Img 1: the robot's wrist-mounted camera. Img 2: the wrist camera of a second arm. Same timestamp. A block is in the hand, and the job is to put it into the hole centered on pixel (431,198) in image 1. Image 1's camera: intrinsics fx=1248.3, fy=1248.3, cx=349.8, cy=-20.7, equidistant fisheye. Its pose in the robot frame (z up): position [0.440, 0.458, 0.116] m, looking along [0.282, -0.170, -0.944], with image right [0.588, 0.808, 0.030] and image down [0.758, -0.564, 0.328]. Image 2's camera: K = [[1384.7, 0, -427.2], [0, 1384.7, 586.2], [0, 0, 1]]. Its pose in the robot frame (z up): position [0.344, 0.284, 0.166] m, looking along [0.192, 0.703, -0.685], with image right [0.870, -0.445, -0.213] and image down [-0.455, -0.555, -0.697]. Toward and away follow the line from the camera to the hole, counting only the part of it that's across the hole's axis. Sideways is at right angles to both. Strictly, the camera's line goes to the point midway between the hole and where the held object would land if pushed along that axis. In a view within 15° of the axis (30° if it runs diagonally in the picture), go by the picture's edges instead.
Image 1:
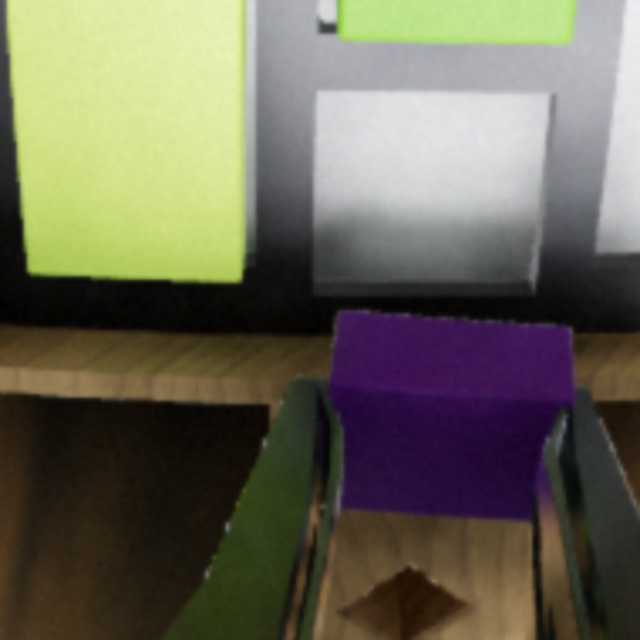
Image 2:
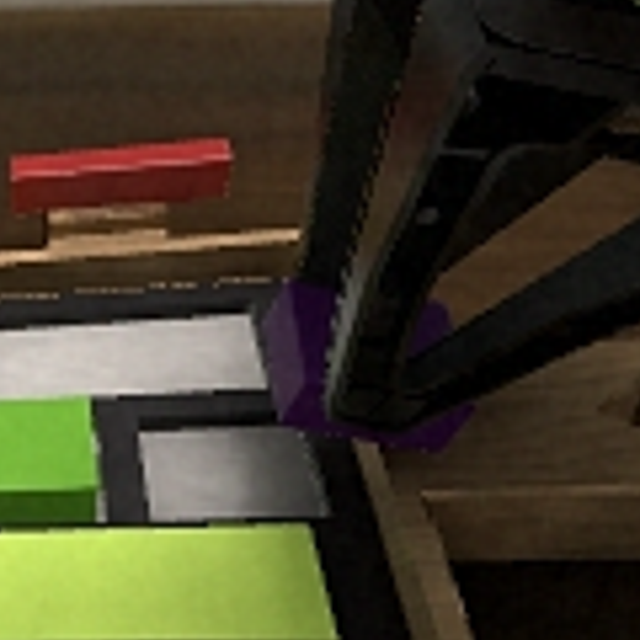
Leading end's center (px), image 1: (443, 385)
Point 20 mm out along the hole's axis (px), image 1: (446, 284)
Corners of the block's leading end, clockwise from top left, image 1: (337, 306), (572, 323), (536, 452), (329, 437)
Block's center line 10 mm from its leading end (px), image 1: (441, 452)
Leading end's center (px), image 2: (347, 386)
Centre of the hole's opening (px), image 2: (229, 464)
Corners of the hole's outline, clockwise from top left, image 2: (136, 417), (303, 409), (332, 515), (150, 521)
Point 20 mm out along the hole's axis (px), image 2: (241, 378)
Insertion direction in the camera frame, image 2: [0.21, 0.70, 0.68]
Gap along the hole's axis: 16 mm
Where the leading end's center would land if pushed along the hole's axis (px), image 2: (333, 455)
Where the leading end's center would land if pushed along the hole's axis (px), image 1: (432, 313)
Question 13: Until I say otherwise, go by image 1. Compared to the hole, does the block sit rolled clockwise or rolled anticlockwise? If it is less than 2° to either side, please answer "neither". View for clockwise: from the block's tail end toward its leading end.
neither
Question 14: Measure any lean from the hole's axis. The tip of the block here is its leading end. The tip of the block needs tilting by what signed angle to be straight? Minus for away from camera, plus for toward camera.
-15°
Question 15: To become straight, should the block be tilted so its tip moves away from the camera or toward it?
It should be tilted so its tip moves away from the camera.
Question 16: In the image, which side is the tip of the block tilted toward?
Right
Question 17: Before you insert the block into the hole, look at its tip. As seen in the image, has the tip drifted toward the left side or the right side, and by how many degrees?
The right side, 9 degrees
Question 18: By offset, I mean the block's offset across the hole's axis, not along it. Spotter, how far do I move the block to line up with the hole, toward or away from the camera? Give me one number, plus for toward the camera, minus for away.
+18 mm
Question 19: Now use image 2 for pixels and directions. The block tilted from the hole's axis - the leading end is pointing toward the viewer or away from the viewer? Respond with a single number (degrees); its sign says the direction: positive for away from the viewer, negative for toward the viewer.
+2
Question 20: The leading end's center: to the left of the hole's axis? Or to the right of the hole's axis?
Right
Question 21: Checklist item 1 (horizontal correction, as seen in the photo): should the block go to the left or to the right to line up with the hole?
Left
